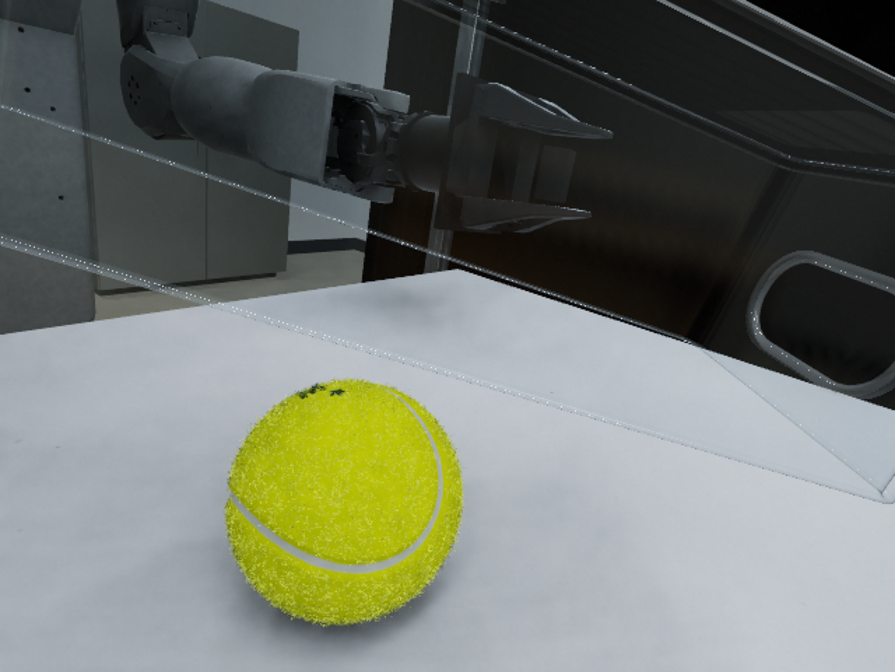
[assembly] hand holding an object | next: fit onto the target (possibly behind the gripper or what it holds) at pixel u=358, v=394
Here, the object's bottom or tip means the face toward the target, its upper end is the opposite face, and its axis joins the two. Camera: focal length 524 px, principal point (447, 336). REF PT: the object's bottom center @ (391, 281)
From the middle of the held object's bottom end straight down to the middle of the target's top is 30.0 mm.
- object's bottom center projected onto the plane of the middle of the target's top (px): (378, 382)
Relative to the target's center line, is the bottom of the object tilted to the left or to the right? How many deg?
left, 11°
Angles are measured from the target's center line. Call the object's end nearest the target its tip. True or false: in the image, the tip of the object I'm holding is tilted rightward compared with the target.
False
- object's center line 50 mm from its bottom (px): (457, 87)
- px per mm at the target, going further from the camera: 1.7
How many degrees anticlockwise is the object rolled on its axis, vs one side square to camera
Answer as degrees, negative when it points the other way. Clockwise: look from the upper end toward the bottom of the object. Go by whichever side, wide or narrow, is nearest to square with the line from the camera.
+5
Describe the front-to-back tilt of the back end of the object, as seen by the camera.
Leaning toward the camera
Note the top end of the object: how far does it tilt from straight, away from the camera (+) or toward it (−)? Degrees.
-2°
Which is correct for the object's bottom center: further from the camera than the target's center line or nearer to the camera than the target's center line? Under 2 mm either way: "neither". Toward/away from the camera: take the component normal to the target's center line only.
further
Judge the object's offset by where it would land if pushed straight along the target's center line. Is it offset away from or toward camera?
Away
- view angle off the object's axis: 73°
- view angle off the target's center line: 63°
